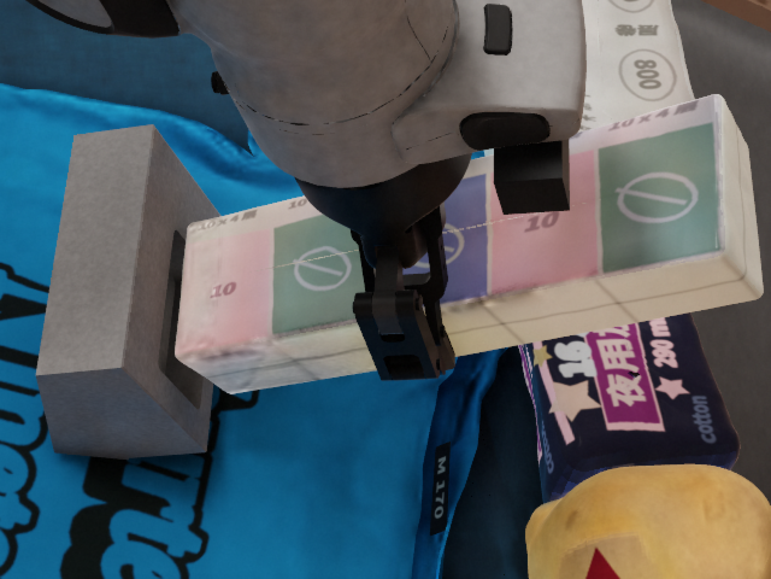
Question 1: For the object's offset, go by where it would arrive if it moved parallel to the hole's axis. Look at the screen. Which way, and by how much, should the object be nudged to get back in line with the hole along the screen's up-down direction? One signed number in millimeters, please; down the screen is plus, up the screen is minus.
+4 mm
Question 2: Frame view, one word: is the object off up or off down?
up
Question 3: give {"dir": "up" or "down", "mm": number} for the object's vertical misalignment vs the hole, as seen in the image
{"dir": "up", "mm": 4}
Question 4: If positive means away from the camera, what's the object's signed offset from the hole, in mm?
+5 mm
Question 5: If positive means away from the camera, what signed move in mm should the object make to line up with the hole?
-5 mm
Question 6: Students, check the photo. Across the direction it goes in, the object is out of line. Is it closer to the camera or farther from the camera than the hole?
Farther
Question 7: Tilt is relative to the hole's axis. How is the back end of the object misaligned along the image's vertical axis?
Tilted up
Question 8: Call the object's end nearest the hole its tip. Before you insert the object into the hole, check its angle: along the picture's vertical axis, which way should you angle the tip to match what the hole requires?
Up
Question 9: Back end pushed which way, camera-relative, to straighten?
Away from the camera.
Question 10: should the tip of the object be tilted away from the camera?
no
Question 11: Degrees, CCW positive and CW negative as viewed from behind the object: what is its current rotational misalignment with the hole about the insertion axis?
2°
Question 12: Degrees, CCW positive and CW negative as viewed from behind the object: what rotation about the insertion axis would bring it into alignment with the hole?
-2°
